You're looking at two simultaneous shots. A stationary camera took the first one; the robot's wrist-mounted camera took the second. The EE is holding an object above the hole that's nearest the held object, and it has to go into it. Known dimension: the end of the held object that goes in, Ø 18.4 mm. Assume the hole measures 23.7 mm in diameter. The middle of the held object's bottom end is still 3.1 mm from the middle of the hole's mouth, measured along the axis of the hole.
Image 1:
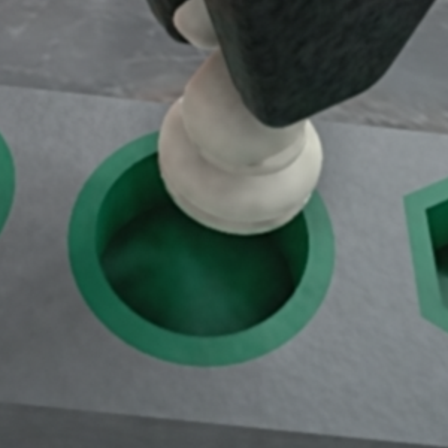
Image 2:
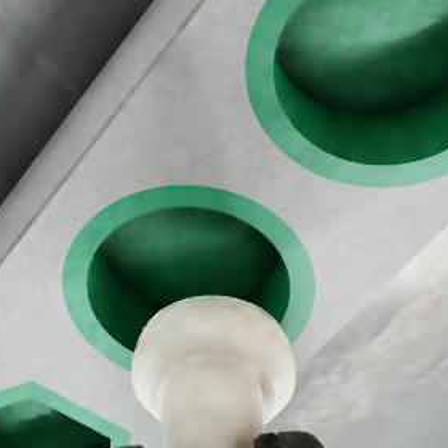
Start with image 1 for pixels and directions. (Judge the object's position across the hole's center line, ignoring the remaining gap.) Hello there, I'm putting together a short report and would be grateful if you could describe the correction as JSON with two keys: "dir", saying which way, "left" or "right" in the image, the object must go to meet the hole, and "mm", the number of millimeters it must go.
{"dir": "left", "mm": 2.5}
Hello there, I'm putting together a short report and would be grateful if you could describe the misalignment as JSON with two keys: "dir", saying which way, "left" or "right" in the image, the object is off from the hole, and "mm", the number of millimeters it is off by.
{"dir": "right", "mm": 2.5}
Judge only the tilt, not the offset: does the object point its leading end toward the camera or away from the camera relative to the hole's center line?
Toward
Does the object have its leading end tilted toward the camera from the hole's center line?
Yes
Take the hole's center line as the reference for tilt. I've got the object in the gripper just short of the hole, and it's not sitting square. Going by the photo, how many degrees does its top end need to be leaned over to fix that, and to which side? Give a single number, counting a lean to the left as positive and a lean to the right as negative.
3°
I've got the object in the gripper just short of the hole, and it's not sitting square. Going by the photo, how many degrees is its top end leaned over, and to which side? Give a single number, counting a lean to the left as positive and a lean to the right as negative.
-3°
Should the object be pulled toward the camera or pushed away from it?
pulled
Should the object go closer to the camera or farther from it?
Closer
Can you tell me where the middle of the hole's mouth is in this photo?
(203, 230)
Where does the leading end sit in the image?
(234, 171)
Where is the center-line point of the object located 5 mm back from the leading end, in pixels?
(242, 140)
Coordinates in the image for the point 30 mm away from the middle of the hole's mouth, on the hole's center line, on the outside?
(233, 25)
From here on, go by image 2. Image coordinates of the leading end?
(213, 346)
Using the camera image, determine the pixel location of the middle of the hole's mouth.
(187, 290)
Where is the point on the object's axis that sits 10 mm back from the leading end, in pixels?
(213, 417)
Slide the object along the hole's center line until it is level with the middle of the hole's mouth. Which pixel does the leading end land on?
(213, 328)
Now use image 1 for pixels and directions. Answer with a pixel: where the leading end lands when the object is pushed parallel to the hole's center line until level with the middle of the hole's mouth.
(231, 189)
